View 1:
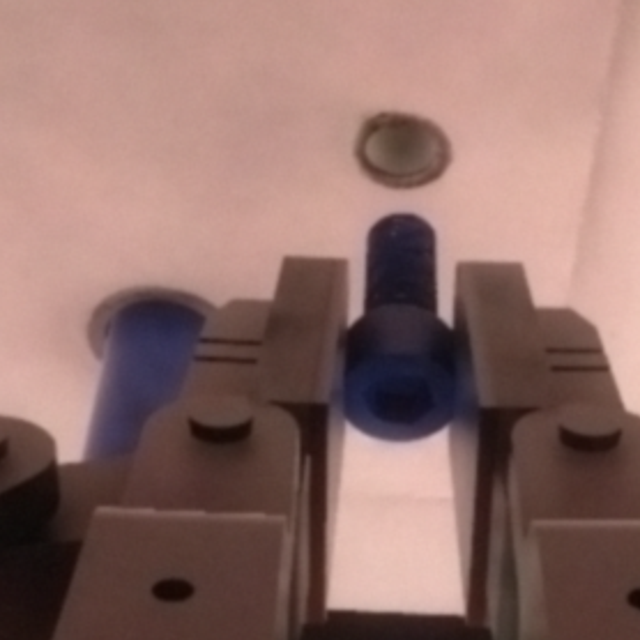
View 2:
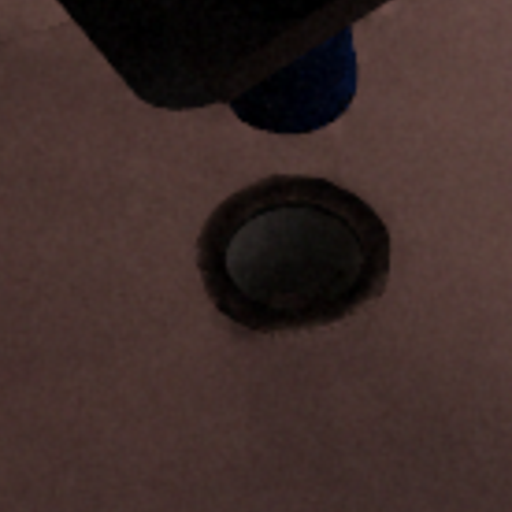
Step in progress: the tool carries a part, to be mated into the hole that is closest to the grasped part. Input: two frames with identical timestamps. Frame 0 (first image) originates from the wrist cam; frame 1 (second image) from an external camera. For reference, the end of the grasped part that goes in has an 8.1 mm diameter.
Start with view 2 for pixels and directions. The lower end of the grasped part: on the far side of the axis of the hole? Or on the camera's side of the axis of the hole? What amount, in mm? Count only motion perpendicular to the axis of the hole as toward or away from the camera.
0.4 mm to the far side
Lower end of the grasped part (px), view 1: [401, 238]
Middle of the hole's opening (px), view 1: [400, 151]
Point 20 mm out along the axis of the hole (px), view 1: [397, 261]
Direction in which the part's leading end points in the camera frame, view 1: [0.02, -0.49, 0.87]
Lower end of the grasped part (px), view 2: [292, 87]
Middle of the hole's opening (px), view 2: [293, 254]
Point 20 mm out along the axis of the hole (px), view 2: [293, 47]
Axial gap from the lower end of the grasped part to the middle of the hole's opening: 15.9 mm
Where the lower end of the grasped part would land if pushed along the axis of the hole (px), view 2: [293, 249]
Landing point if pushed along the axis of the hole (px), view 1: [403, 152]
